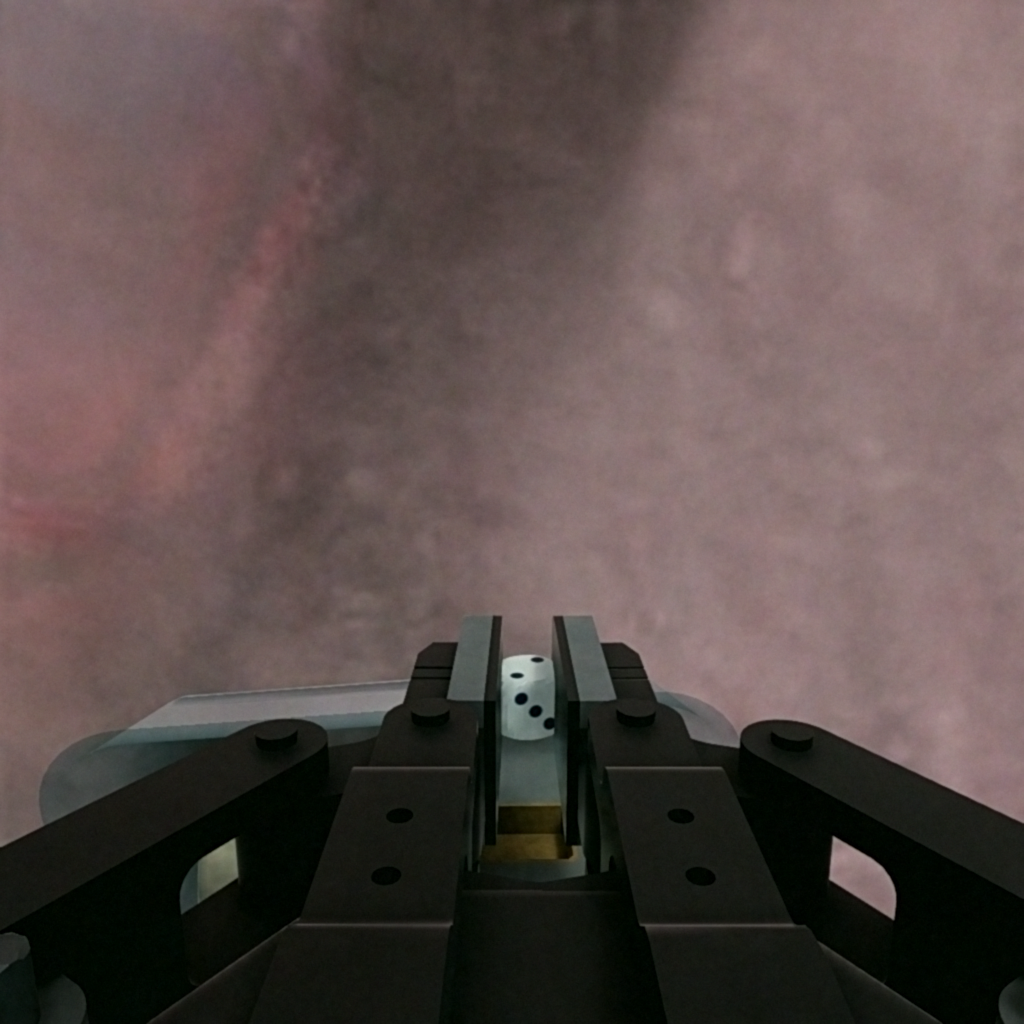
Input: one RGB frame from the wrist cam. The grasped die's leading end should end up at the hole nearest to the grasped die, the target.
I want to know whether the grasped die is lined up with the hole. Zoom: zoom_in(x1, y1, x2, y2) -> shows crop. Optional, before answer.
zoom_in(270, 584, 710, 1024)
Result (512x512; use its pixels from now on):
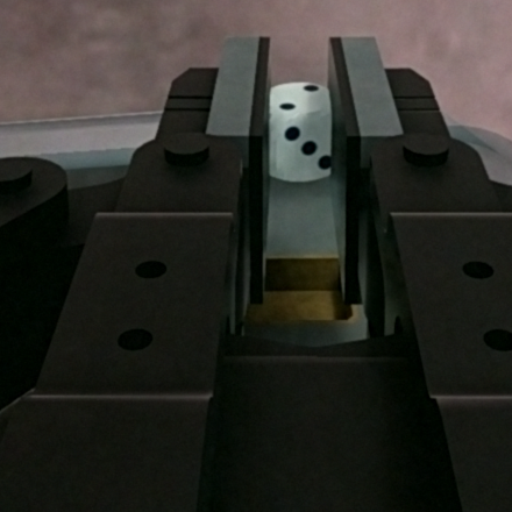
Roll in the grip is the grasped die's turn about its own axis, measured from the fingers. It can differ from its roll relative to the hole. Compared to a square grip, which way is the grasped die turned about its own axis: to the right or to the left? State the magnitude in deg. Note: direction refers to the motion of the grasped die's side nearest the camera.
right, 14°
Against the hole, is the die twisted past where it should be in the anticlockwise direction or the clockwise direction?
anticlockwise
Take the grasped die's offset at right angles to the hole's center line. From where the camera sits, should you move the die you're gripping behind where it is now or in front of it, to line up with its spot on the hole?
Behind
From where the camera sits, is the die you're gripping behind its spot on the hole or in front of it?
In front
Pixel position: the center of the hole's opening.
(298, 287)
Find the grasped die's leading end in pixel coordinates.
(299, 164)
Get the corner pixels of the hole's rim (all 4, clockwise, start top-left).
(247, 258), (344, 257), (353, 319), (247, 320)
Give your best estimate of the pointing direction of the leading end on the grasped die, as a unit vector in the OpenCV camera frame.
[0.00, 0.96, 0.27]
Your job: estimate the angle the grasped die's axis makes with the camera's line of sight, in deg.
61°
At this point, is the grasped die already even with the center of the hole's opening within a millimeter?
no
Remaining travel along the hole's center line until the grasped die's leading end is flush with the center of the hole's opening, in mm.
27.8 mm
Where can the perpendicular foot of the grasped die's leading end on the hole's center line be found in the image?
(300, 135)
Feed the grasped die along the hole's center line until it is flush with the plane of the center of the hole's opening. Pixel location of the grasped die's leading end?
(297, 323)
